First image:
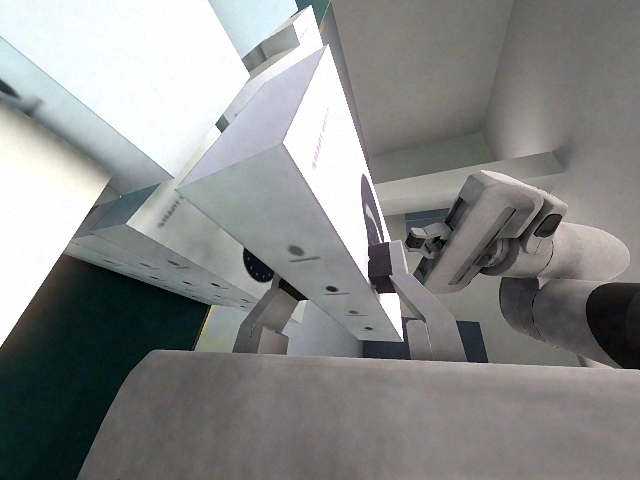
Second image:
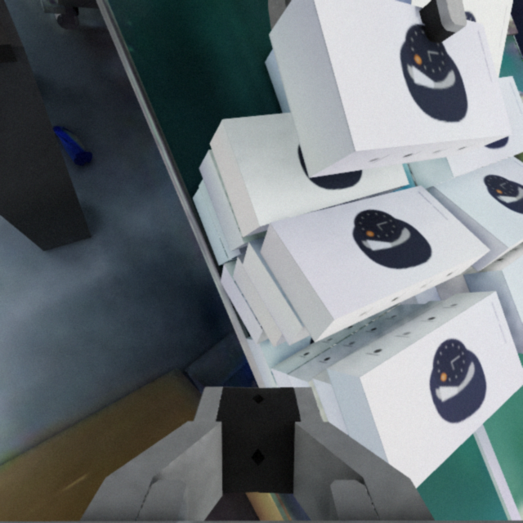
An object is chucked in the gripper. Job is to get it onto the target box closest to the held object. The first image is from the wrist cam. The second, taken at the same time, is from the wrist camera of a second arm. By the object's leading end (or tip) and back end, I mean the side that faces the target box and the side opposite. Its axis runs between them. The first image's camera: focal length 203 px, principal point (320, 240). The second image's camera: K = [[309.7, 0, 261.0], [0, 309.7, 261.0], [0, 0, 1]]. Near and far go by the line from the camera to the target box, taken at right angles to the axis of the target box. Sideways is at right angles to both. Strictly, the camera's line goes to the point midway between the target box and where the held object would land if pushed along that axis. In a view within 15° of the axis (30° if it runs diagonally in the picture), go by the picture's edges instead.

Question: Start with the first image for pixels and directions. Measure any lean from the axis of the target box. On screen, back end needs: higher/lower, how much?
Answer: Lower, 4°
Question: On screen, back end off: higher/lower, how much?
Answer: Higher, 4°
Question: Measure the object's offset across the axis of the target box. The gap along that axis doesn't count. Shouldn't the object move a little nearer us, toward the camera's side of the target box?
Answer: No
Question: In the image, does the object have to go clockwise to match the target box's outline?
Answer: No.
